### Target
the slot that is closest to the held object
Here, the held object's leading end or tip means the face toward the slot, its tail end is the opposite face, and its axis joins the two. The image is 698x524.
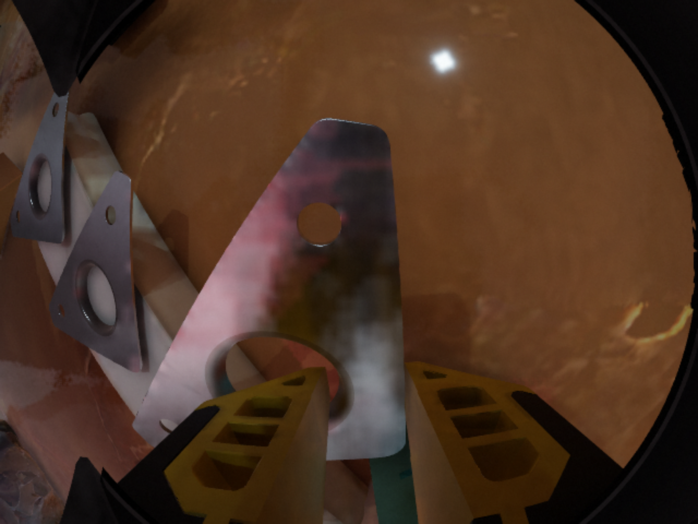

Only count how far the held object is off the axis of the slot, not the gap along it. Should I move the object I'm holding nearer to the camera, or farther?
I should move it nearer.
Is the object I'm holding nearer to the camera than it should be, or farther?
It's farther than it should be.
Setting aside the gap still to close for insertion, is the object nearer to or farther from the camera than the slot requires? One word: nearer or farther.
farther
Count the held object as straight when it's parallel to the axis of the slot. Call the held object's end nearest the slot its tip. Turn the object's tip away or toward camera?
away
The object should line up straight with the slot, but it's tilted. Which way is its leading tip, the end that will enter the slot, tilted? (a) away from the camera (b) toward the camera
b
